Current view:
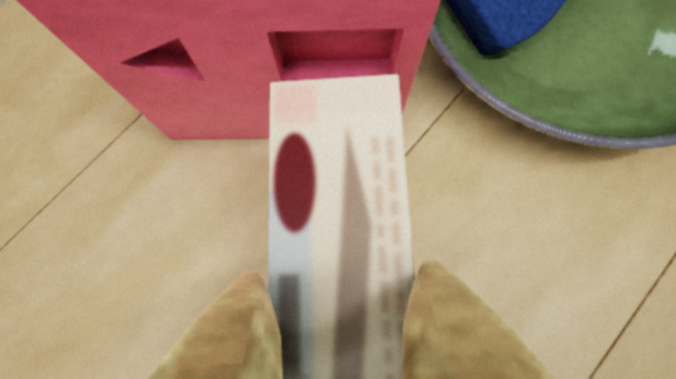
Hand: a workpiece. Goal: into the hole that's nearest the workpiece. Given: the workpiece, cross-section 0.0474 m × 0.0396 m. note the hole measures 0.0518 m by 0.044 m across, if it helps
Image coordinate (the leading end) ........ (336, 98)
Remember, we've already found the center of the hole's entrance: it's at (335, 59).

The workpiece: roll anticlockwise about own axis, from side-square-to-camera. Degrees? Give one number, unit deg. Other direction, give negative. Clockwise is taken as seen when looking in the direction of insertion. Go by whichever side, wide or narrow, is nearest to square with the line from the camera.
2
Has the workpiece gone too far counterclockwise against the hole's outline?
Yes
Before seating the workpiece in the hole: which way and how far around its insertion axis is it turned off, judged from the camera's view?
counterclockwise 3°
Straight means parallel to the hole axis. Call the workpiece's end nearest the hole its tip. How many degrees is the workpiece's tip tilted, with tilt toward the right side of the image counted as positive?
-2°
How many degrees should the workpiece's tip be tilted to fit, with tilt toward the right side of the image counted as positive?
2°
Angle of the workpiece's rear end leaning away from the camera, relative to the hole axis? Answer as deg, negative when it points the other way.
1
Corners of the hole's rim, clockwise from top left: (266, 31), (404, 28), (391, 81), (281, 83)
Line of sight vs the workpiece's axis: 67 degrees
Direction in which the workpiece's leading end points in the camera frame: [-0.02, -0.96, 0.29]
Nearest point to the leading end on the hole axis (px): (335, 100)
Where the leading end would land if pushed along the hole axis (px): (336, 56)
